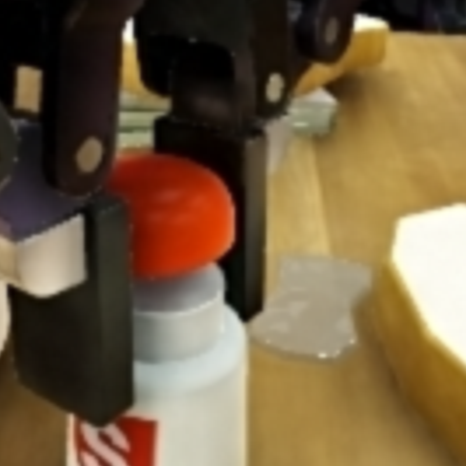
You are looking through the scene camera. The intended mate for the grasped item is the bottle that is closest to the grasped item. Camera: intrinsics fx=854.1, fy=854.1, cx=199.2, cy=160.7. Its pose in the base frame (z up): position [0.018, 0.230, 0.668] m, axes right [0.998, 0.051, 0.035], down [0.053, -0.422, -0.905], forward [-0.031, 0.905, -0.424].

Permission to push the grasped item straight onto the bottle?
Not yet. Tilt the grasped item's rear end 2.7° nearer to the camera, pivoting on its lower end. Move the grasped item 0.24 cm to the right and 0.22 cm nearer to the camera. Then push it straight on.

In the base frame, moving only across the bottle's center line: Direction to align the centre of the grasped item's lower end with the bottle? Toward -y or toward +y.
-y

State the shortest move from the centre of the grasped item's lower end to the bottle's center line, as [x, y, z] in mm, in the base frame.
[2.6, -2.0, 0.0]

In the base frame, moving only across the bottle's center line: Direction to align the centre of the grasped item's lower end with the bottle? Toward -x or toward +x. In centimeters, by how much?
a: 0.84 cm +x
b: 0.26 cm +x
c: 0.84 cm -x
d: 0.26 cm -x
b

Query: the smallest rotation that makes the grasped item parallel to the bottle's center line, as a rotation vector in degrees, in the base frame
[3, 2, 0]

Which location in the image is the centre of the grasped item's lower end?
(146, 234)

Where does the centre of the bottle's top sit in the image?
(160, 276)

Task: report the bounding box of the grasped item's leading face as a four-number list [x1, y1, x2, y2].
[57, 197, 234, 279]

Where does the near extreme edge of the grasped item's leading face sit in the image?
(145, 279)

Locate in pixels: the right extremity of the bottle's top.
(225, 276)

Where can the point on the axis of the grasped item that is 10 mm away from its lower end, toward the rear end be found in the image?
(145, 180)

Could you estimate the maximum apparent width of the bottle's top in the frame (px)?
131 px

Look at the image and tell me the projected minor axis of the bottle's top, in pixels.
71 px

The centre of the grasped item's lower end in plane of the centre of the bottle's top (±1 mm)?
No

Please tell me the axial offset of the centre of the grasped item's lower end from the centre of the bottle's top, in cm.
0.67 cm

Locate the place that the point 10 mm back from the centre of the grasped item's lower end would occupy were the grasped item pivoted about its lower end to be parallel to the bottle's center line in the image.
(147, 181)

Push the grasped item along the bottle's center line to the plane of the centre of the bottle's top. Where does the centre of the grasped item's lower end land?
(146, 268)
